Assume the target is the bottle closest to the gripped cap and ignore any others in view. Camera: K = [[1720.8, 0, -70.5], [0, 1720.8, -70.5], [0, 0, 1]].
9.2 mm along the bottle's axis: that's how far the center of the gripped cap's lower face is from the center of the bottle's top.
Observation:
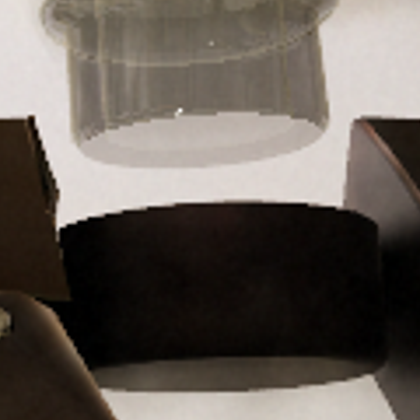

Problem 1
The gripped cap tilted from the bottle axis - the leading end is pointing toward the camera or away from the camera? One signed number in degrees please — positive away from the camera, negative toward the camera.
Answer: 1
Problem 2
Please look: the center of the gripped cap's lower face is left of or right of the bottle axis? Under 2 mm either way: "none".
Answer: none
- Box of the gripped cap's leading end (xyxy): [46, 199, 376, 263]
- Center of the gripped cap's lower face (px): [210, 234]
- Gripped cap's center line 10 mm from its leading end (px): [218, 345]
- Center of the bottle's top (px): [199, 144]
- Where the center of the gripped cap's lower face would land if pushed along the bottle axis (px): [202, 136]
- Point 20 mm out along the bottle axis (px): [216, 358]
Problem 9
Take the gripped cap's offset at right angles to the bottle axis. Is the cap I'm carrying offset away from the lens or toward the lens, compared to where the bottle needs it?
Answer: It's offset toward the lens.
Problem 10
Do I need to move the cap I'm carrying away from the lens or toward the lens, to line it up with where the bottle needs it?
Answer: I need to move it away from the lens.
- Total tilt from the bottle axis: 1°
